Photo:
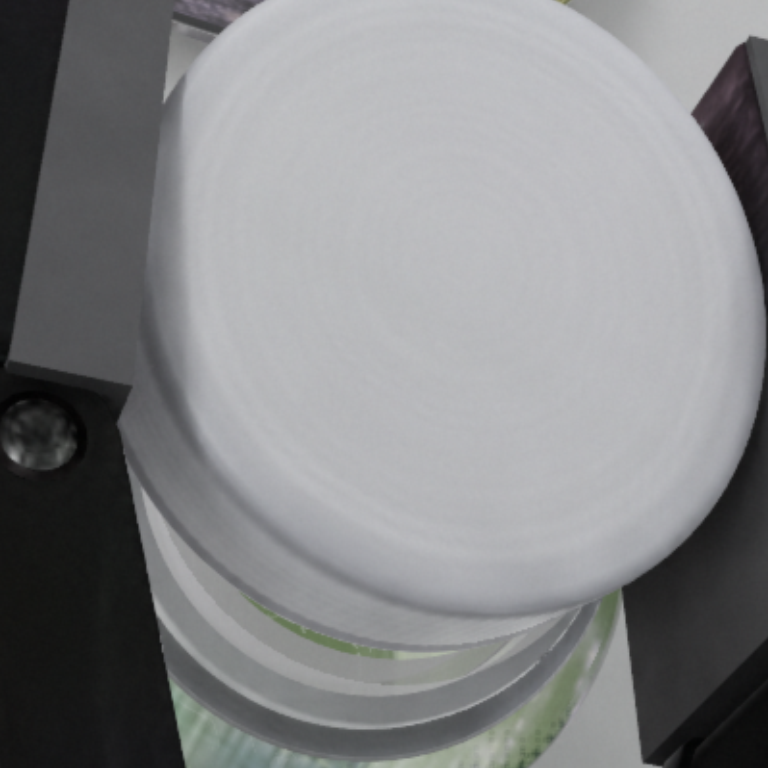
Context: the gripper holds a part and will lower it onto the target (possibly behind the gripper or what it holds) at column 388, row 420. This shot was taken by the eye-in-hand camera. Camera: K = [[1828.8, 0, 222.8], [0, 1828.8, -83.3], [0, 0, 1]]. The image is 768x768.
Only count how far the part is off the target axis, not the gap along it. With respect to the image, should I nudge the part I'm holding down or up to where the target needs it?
down
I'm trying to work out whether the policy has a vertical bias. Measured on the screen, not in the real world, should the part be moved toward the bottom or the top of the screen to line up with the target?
Bottom
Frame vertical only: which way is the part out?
Toward the top
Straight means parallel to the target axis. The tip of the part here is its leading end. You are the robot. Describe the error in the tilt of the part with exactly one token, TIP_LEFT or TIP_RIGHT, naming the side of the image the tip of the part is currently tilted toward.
TIP_LEFT
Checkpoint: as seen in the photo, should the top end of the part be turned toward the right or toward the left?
left
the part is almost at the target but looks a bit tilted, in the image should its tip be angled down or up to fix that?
its tip should be angled up.
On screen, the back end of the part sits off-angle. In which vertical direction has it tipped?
Up
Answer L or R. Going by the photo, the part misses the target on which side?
L
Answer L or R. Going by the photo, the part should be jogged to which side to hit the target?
R
